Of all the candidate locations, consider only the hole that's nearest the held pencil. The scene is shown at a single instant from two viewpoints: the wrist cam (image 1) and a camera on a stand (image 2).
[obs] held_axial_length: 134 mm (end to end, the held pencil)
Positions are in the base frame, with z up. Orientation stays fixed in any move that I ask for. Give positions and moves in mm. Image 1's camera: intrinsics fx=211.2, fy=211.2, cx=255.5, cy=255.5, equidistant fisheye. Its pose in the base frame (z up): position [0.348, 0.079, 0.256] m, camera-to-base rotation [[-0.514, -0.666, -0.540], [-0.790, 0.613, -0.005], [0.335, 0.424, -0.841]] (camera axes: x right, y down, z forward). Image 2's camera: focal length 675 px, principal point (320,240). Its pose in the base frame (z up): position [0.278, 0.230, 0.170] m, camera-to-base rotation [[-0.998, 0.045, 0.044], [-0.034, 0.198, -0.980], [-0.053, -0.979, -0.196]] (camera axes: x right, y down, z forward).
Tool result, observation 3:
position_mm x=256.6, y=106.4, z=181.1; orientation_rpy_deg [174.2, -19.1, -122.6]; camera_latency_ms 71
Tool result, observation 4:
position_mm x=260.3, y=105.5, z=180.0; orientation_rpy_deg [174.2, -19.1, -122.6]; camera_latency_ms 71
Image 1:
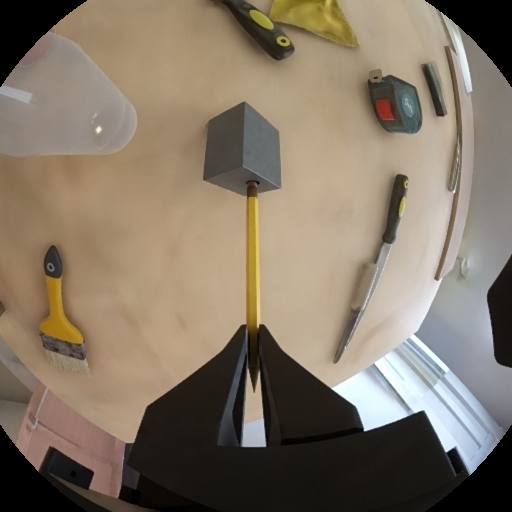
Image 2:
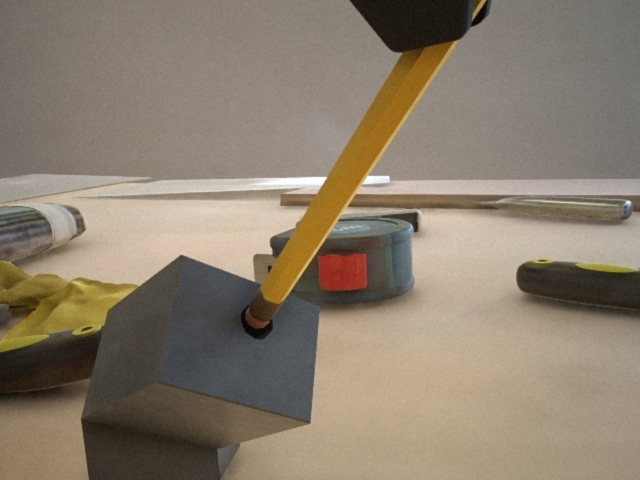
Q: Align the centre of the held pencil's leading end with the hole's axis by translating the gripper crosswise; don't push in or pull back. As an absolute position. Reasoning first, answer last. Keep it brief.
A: Now at x=260.3, y=105.5, z=180.0
Move by x=-0.7, y=-0.3, z=-0.6
x: 260.3 - 0.7 = 259.6
y: 105.5 - 0.3 = 105.2
z: 180.0 - 0.6 = 179.4
Answer: x=259.6, y=105.2, z=179.4
